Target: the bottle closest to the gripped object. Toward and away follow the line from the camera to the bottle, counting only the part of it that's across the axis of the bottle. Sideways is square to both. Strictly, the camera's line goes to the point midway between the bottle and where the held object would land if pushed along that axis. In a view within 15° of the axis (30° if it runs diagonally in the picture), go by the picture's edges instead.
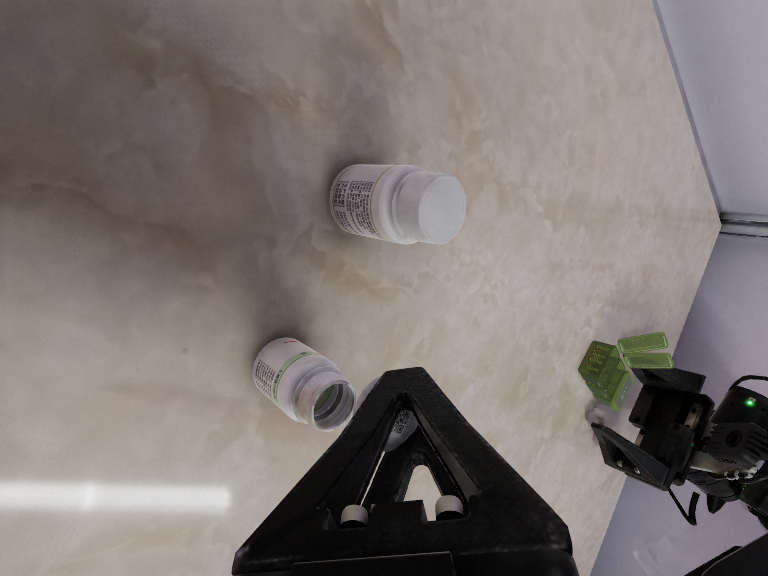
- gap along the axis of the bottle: 18.6 mm

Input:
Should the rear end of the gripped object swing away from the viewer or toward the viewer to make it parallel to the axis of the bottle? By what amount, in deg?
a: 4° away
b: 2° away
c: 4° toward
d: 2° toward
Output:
c

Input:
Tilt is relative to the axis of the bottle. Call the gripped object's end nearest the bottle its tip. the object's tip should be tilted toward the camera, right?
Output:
no

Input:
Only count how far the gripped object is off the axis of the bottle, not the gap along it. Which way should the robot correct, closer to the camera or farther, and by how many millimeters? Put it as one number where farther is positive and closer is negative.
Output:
-1.1 mm

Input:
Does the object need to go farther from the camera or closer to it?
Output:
Closer to the camera, by 1.1 mm.
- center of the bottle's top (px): x=334, y=406
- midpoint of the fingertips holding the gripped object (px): x=412, y=403
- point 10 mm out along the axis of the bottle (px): x=348, y=417
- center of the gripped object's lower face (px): x=378, y=405
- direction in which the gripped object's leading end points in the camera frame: [-0.67, -0.26, 0.70]
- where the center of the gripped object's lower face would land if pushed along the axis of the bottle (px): x=350, y=386
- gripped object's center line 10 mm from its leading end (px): x=397, y=418
